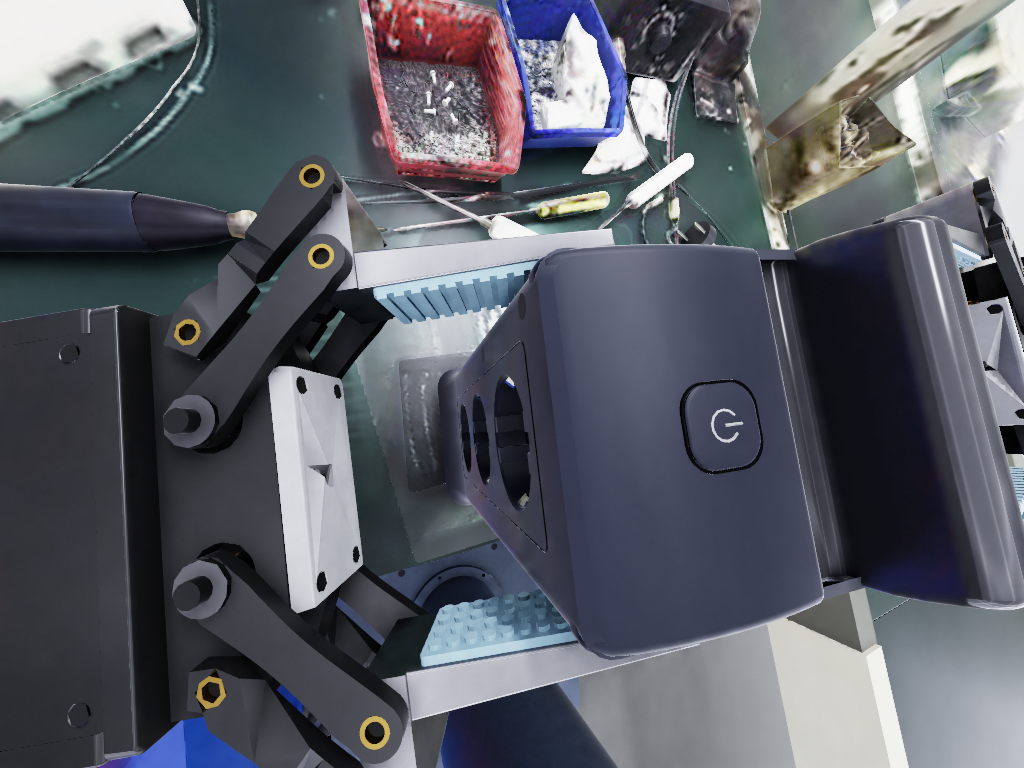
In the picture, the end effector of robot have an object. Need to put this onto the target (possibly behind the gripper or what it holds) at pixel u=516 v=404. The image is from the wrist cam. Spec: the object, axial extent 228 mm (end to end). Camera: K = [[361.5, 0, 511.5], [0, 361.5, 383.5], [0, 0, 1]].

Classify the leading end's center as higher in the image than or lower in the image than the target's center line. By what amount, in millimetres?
lower, 19.7 mm
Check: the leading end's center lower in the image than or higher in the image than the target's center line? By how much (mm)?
lower, 19.7 mm
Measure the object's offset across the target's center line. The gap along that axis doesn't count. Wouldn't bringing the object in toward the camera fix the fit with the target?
No
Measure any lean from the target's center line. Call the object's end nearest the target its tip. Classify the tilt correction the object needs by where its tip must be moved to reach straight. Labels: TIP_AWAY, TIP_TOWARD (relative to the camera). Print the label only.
TIP_TOWARD
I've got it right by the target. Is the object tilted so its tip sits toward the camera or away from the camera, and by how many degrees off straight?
Tip away from the camera, 7°
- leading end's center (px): [512, 429]
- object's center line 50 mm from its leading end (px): [530, 429]
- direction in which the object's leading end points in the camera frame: [-0.23, 0.13, 0.97]
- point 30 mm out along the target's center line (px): [530, 401]
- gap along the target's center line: 23.2 mm
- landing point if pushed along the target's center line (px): [502, 430]
